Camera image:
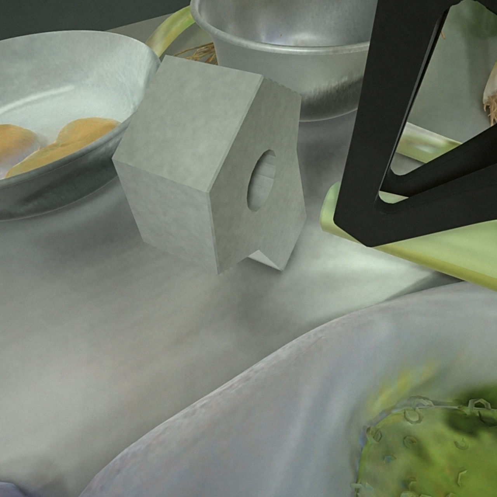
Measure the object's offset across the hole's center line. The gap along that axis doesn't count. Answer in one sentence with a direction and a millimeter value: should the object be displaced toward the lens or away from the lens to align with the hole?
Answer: It should be displaced 2 mm toward the lens.

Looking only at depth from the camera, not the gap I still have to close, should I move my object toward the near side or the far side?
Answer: Toward the near side.
